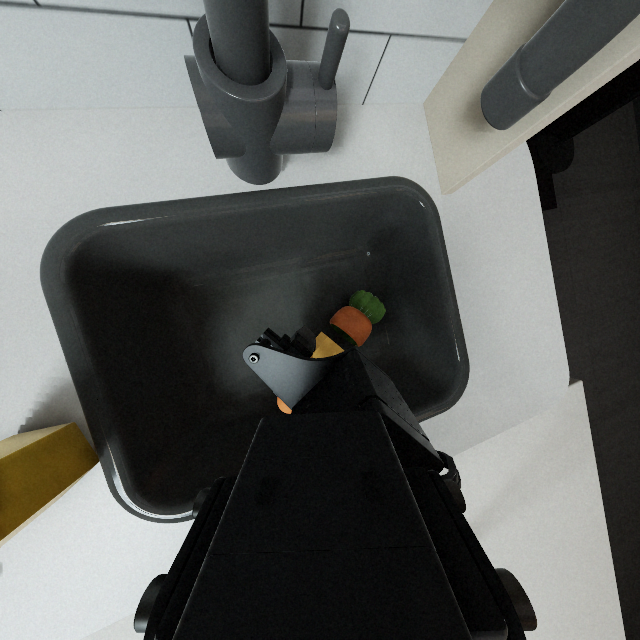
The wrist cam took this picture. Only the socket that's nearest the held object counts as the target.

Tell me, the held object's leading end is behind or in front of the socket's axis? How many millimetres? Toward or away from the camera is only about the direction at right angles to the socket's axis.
Can't tell exactly from this view: probably between 30.0 mm in front and 7.0 mm in front. A closer look or another angle would help.
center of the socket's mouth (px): x=343, y=334
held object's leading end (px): x=336, y=343
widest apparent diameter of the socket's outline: 34 px
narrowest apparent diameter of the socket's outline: 6 px
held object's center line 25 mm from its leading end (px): x=316, y=367
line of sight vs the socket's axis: 81°
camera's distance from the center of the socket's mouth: 17.4 cm
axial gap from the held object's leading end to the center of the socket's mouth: 12.4 mm
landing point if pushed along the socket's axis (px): x=345, y=331
